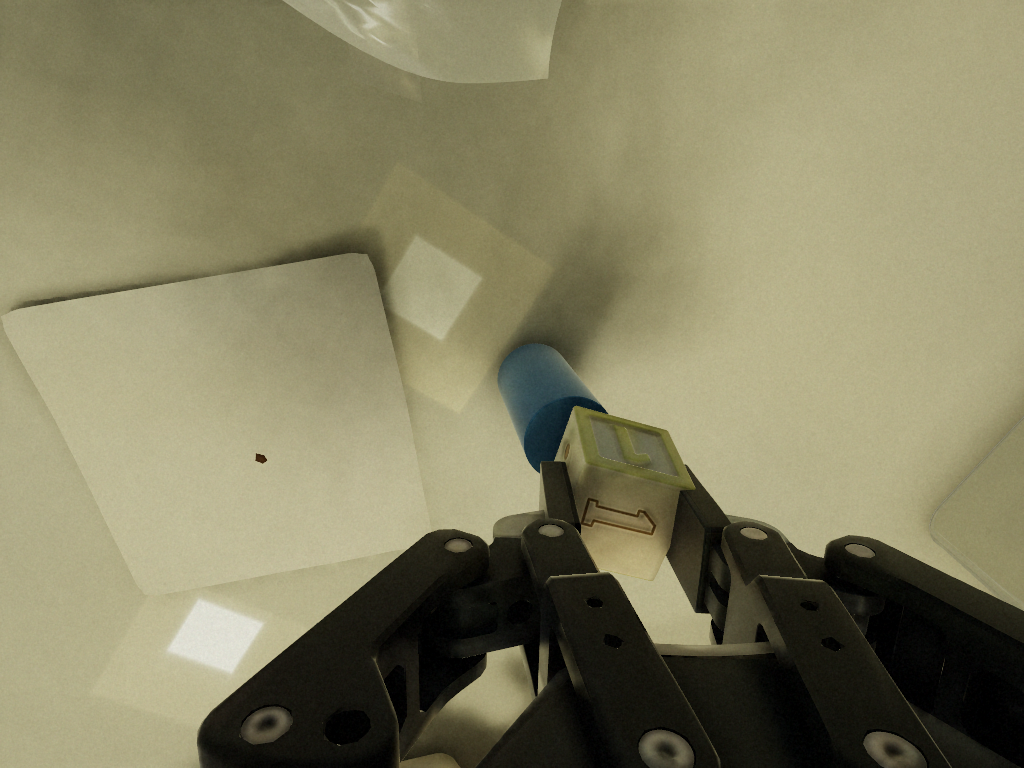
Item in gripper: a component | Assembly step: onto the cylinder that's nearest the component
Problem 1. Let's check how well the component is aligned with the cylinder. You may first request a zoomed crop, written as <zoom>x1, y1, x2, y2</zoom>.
<zoom>480, 340, 690, 550</zoom>
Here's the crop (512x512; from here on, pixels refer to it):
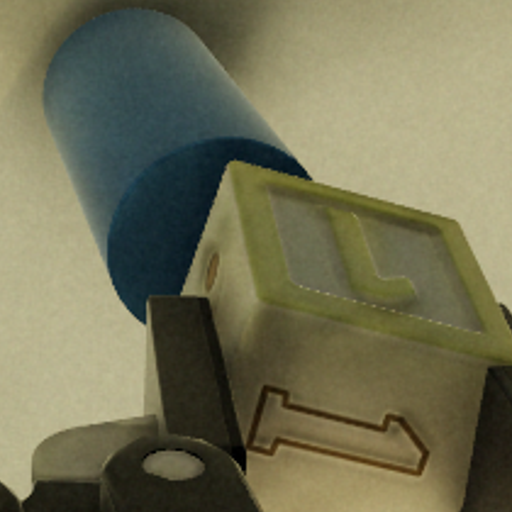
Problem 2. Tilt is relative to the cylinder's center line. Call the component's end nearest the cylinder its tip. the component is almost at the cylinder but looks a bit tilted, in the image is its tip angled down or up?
its tip is angled up.
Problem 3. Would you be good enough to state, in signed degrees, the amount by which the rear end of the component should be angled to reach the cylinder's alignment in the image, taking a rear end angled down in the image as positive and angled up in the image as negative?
-4°
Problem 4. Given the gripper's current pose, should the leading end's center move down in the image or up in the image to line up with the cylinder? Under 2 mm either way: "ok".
Up
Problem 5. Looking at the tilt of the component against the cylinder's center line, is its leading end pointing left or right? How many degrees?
Right, 8 degrees
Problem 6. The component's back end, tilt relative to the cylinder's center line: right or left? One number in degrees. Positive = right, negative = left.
-8
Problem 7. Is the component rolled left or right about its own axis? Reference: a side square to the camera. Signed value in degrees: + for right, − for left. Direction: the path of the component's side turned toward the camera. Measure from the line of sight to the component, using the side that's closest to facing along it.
33
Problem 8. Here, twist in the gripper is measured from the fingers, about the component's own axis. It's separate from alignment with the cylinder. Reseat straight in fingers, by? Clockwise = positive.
-14°
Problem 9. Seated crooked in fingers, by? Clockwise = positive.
+14°
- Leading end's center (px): (303, 294)
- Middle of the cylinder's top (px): (219, 245)
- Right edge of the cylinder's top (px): (329, 237)
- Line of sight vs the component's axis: 33 degrees
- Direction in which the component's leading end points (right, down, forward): [-0.02, -0.41, 0.91]
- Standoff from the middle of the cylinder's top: 10.3 mm
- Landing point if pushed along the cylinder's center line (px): (279, 258)
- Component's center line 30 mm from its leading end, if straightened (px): (391, 427)
